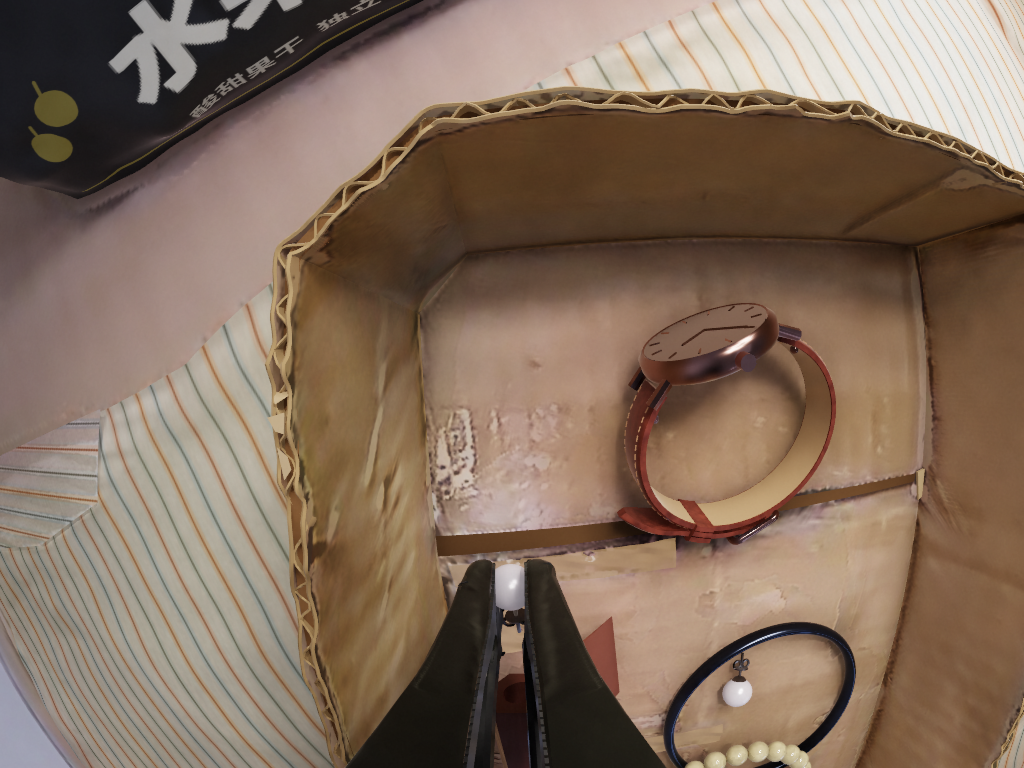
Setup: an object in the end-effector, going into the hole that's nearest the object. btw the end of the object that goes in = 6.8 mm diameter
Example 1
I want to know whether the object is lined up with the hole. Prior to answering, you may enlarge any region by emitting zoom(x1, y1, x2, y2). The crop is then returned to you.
zoom(430, 498, 700, 768)
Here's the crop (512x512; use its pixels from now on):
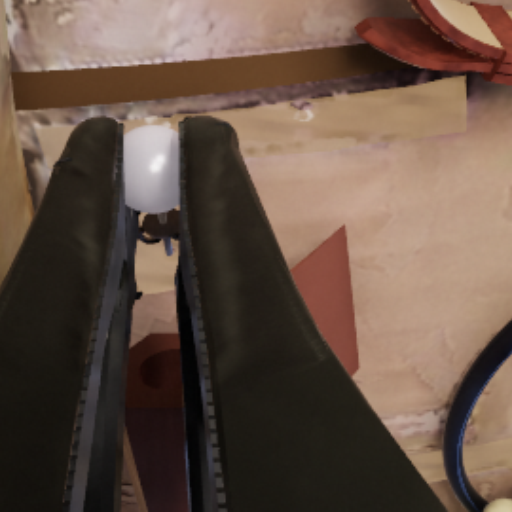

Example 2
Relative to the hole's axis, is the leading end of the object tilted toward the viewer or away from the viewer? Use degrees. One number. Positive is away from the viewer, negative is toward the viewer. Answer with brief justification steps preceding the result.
If it were straight, the object would be seen about 59° from end-on
It's seen about 44° from end-on
Its tail end leans 59 - 44 = 15° toward the viewer, so its leading end points away from the viewer
Final answer: 15

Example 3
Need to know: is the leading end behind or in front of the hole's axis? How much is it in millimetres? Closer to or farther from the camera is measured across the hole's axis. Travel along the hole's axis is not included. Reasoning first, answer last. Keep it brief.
Leading end at (170, 254), hole at (171, 368)
Gap along the axis ≈ 17.9 mm
Pushed straight in, it lands at (192, 372)
Its miss has a component of 7.7 px toward the viewer
Scale that way ≈ 4.85 px/mm
Offset = 7.7 / 4.85 = 1.6 mm
Final answer: in front, 1.6 mm

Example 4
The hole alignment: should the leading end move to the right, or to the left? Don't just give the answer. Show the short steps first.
Leading end at (170, 254), hole at (171, 368)
Gap along the axis ≈ 17.9 mm
Pushed straight in, it lands at (192, 372)
Its miss has a component of 20.2 px to the right
Scale that way ≈ 8.29 px/mm
Offset = 20.2 / 8.29 = 2.4 mm
Final answer: left
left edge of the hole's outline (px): (137, 374)
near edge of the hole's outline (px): (175, 388)
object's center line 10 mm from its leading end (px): (157, 192)
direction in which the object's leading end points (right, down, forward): [0.14, 0.94, 0.32]
